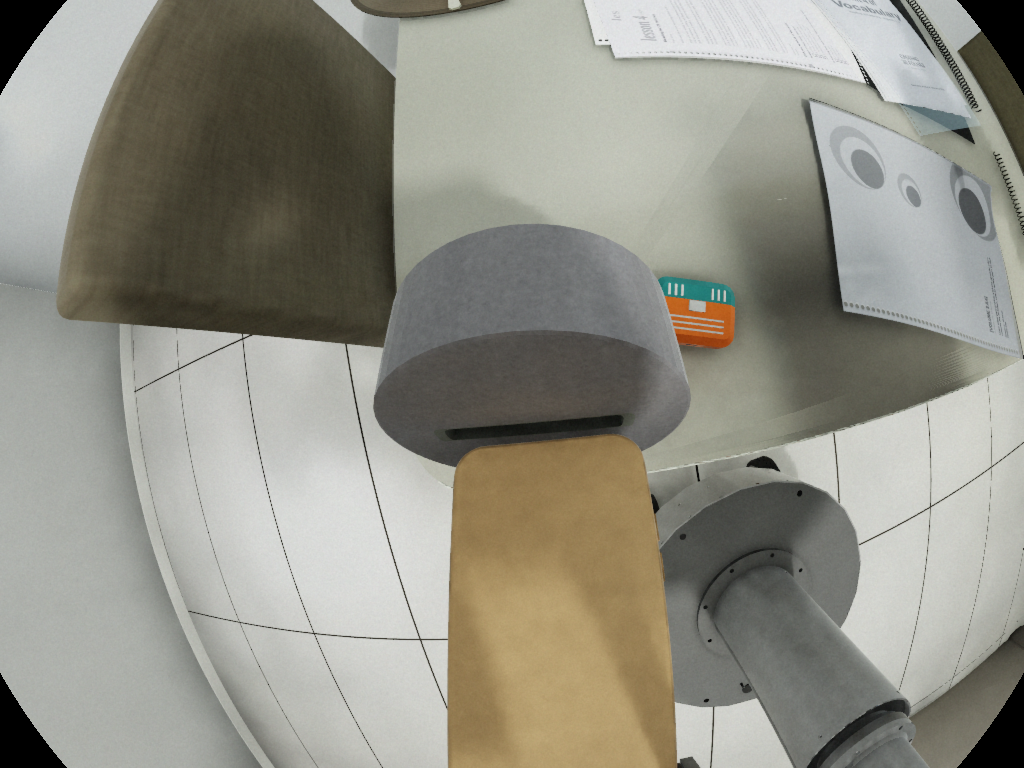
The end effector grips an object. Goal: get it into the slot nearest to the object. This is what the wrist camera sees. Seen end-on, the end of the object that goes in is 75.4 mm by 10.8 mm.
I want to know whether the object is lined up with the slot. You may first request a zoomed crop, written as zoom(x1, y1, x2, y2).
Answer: zoom(300, 298, 770, 768)
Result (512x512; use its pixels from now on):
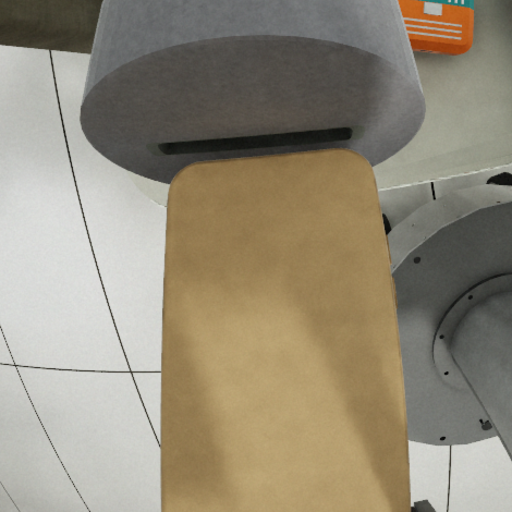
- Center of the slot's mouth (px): [253, 142]
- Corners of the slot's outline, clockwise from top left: [155, 143], [353, 126], [351, 139], [164, 154]
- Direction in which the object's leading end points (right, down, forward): [-0.02, -0.81, 0.59]
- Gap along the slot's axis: 8 mm
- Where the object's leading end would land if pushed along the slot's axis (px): [268, 138]
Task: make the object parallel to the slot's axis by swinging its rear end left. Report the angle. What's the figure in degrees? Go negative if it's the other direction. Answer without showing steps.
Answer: 1
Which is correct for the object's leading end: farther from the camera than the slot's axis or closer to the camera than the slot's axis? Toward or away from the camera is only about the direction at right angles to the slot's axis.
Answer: Closer
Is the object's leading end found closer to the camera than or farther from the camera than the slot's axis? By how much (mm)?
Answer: Closer, 3 mm
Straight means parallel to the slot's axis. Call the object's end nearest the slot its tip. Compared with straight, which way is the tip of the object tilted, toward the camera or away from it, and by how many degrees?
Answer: Away from the camera, 6°
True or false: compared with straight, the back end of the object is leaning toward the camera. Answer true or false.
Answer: true
